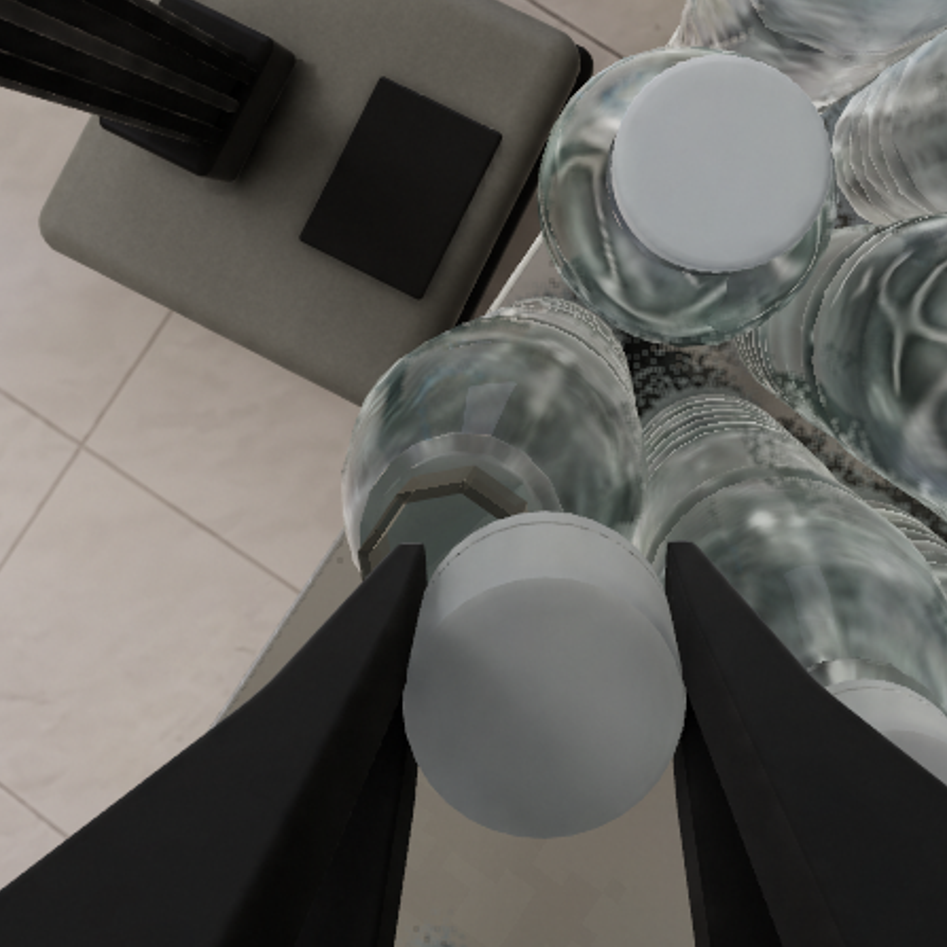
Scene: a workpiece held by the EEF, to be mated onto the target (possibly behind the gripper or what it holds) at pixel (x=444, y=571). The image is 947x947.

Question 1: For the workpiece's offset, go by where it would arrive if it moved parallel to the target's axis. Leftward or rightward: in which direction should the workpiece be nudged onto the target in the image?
Leftward
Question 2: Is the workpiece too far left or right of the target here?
right
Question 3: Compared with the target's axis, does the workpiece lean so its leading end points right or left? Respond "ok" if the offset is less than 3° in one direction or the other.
Left
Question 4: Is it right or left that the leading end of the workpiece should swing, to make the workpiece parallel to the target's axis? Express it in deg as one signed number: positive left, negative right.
-7.0
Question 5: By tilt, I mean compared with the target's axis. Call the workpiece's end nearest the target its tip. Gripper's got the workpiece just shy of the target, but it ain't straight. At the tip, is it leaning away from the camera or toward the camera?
Toward
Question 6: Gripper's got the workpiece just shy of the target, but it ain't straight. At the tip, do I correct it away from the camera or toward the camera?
Away
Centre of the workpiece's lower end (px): x=544, y=630
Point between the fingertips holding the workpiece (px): x=546, y=585
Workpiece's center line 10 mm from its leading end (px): x=544, y=685
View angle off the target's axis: 19.2°
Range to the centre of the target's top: 13.5 cm
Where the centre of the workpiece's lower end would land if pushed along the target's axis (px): x=552, y=585
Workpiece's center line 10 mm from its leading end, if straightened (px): x=538, y=667
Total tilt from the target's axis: 11.2°
